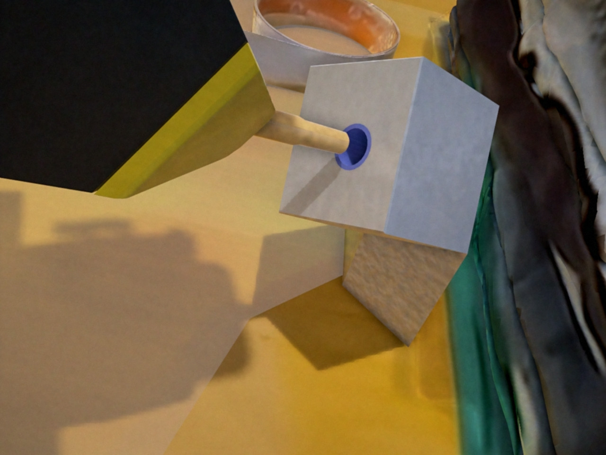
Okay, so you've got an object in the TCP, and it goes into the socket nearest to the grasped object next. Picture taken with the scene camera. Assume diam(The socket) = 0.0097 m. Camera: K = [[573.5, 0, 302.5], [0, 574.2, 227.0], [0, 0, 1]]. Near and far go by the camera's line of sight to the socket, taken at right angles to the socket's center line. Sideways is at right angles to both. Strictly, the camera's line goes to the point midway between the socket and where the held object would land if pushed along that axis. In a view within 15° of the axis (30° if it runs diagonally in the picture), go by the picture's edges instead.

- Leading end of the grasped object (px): [343, 143]
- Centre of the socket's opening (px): [352, 146]
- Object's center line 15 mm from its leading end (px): [292, 130]
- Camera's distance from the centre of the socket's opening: 14.8 cm
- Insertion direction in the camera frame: [0.70, 0.16, 0.70]
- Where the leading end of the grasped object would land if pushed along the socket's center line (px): [352, 147]

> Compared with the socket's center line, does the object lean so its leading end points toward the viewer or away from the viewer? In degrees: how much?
12° toward

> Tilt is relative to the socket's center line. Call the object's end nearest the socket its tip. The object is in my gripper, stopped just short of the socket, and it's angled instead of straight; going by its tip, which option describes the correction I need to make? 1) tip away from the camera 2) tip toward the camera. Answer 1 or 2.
1

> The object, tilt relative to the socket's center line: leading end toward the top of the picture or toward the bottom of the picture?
Up

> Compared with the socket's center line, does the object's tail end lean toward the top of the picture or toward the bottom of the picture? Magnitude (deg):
6° down
